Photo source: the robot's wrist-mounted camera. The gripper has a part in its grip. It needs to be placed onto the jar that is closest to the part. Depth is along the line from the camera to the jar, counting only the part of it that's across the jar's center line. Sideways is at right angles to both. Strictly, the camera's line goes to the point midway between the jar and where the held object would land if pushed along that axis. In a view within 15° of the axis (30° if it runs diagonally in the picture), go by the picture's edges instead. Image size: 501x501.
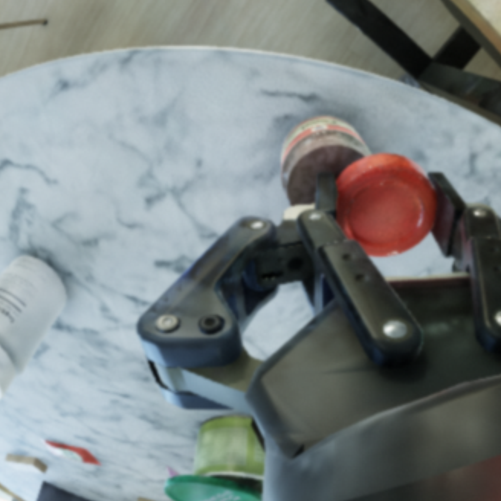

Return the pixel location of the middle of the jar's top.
[332, 188]
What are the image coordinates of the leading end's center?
[382, 199]
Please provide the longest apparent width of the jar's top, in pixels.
91 px
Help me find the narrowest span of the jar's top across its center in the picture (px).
83 px
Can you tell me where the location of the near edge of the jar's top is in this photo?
[313, 149]
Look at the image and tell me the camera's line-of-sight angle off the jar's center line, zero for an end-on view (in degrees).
24 degrees
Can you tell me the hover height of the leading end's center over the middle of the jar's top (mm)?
7.3 mm
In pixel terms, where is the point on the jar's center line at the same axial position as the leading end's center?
[334, 195]
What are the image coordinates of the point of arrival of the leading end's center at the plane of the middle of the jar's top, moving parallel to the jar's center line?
[378, 192]
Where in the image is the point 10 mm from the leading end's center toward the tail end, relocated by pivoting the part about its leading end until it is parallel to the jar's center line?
[387, 209]
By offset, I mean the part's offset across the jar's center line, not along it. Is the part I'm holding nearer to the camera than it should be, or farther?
It's farther than it should be.
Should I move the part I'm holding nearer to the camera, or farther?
I should move it nearer.
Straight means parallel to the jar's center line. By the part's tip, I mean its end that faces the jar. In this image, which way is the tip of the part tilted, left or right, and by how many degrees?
Right, 8 degrees
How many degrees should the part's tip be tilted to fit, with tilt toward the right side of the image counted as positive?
-8°
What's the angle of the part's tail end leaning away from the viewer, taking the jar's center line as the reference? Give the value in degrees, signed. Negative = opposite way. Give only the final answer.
3
